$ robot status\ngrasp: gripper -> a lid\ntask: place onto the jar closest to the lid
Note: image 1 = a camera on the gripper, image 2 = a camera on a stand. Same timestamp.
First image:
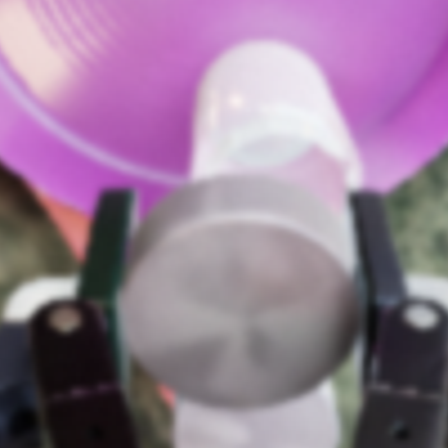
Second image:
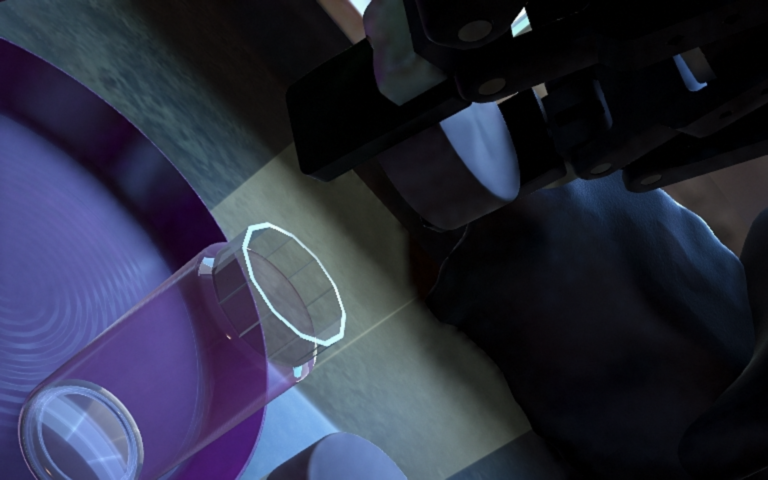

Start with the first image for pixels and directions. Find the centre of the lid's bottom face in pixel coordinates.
(240, 270)
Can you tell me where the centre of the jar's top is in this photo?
(279, 203)
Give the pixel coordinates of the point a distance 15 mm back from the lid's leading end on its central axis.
(241, 320)
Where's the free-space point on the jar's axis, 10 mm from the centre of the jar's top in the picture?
(282, 218)
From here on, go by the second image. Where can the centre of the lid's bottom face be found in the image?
(414, 143)
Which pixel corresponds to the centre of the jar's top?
(296, 282)
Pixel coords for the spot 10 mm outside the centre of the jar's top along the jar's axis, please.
(325, 261)
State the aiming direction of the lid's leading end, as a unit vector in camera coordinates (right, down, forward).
[-0.80, 0.40, 0.46]
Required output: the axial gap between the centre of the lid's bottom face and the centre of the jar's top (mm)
48.4 mm
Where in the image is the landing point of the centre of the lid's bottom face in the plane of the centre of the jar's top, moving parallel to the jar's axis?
(264, 260)
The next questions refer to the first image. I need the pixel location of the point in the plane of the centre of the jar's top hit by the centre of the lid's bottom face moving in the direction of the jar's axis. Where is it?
(235, 185)
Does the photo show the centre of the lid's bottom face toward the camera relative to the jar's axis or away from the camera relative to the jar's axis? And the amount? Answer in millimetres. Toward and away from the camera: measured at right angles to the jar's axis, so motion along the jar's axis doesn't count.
toward, 5.8 mm
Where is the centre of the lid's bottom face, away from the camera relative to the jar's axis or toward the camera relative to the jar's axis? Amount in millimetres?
toward, 5.8 mm
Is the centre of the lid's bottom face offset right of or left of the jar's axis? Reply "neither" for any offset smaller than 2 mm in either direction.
left
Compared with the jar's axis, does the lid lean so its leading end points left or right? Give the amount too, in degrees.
right, 2°
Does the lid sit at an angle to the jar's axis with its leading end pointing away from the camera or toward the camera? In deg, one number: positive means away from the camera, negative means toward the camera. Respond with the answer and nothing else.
-11
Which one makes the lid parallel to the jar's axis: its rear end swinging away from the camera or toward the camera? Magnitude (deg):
toward, 11°
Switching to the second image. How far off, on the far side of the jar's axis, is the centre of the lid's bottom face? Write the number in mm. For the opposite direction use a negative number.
-6.4
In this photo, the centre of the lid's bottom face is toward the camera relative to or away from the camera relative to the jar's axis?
toward
